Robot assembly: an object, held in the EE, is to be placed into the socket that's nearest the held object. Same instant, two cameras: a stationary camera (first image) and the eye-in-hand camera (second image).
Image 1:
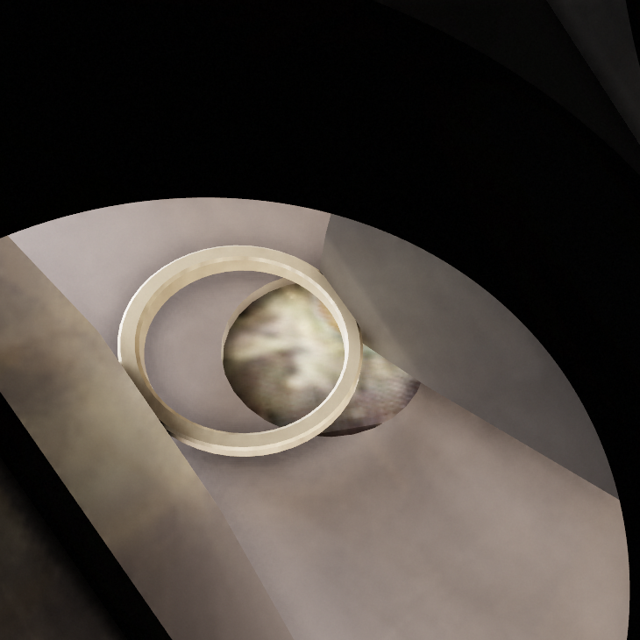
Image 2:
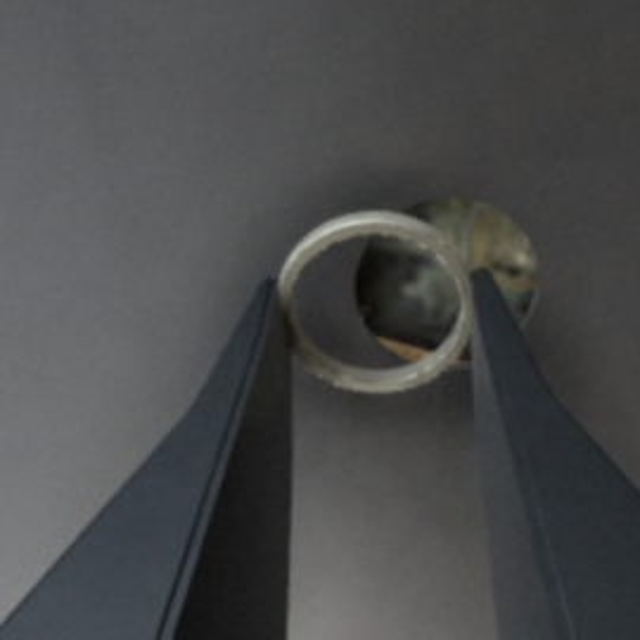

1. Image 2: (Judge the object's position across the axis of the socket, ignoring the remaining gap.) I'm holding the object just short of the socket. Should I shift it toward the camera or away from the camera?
I should shift it away from the camera.

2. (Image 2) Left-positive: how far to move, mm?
-11.4 mm

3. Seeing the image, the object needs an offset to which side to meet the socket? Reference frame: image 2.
The right

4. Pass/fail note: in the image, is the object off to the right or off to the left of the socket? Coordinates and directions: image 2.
Off to the left

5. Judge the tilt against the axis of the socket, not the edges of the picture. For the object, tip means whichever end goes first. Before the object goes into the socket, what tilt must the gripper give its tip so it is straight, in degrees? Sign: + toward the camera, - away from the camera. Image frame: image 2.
-7°

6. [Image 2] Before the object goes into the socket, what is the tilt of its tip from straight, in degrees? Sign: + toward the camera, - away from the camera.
+7°

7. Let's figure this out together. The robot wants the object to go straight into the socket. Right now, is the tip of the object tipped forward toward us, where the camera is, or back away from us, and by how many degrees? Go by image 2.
Forward toward us, 7 degrees.

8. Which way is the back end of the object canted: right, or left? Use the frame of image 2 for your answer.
It's canted left.

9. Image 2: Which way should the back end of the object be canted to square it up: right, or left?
It should be canted right.

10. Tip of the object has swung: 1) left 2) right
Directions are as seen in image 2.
2
